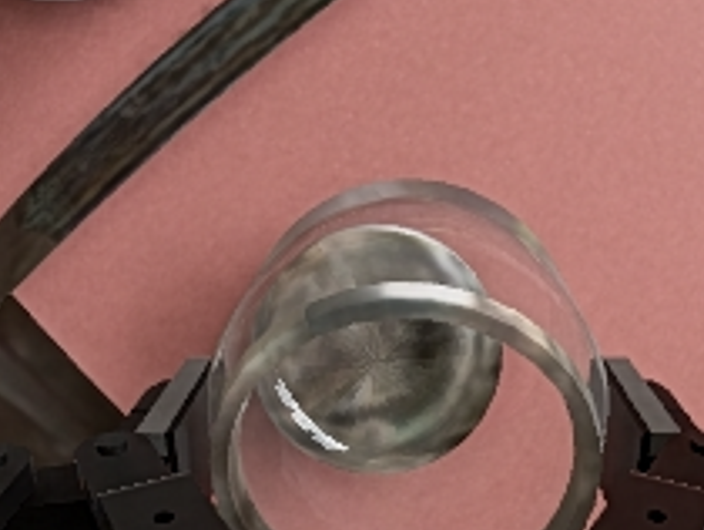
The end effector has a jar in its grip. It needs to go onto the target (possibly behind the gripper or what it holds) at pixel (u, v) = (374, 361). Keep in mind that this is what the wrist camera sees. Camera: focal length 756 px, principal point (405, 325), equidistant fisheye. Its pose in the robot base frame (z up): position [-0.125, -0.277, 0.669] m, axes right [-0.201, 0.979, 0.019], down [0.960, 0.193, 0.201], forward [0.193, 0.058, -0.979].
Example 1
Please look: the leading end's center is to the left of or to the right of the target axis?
Right
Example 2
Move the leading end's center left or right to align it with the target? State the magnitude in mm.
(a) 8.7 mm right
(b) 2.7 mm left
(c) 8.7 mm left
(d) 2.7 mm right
c
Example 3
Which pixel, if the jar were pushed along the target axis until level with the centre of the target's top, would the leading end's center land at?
(407, 317)
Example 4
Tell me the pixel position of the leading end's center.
(409, 333)
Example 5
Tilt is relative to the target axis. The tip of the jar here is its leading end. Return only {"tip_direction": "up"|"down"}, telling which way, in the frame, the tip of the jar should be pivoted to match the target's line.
{"tip_direction": "down"}
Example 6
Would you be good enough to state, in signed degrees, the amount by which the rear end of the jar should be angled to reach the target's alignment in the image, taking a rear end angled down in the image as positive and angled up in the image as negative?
-11°
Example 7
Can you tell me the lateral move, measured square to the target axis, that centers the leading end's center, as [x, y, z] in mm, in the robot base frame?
[13.3, -6.1, 0.0]
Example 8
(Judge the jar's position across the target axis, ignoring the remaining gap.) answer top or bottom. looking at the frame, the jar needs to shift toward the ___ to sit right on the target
bottom
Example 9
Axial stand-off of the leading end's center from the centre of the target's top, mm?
Can't tell exactly from nearly end-on: about 17 to 38 mm. A look from the side would help.
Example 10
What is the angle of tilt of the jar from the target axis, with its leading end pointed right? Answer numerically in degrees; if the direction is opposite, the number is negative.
+2
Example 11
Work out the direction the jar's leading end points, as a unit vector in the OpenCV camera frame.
[0.01, -0.38, 0.92]
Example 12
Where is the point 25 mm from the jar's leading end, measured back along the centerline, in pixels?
(407, 381)
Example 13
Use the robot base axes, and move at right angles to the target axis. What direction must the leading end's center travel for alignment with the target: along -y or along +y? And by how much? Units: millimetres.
6.1 mm -y
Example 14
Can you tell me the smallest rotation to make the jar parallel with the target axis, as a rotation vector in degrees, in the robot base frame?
[0, -11, 0]
